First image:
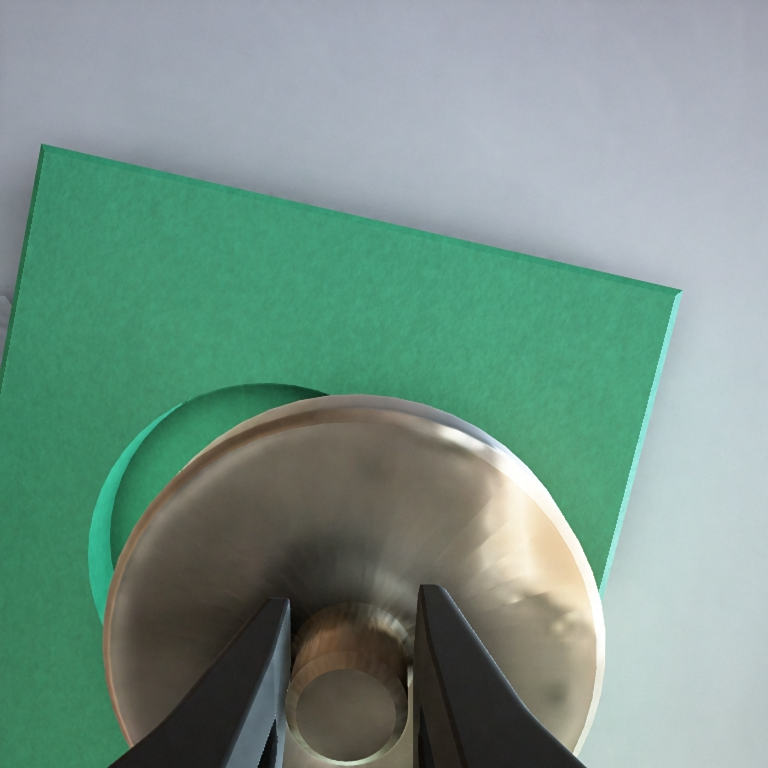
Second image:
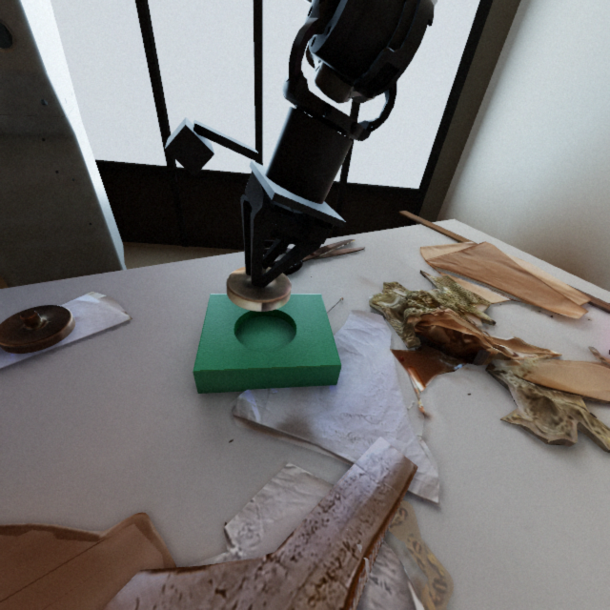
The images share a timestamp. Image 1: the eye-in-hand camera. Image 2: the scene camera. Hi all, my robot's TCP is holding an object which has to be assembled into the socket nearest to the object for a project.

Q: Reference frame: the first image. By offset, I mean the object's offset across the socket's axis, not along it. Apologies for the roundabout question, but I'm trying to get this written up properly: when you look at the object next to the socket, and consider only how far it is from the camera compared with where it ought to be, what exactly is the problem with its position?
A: It's too close to the camera

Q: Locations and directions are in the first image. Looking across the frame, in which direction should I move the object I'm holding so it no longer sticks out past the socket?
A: To the left.

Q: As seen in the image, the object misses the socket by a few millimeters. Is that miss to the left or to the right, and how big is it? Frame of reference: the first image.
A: To the right, 17.3 mm

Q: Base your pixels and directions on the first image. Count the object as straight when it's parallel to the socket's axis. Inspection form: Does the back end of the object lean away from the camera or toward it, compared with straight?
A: The back end leans 4° away from the camera.

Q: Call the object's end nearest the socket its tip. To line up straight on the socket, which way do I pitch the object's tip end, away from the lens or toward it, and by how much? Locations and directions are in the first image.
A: Away from the lens, 4°

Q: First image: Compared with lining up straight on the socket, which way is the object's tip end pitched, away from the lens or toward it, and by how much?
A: Toward the lens, 4°
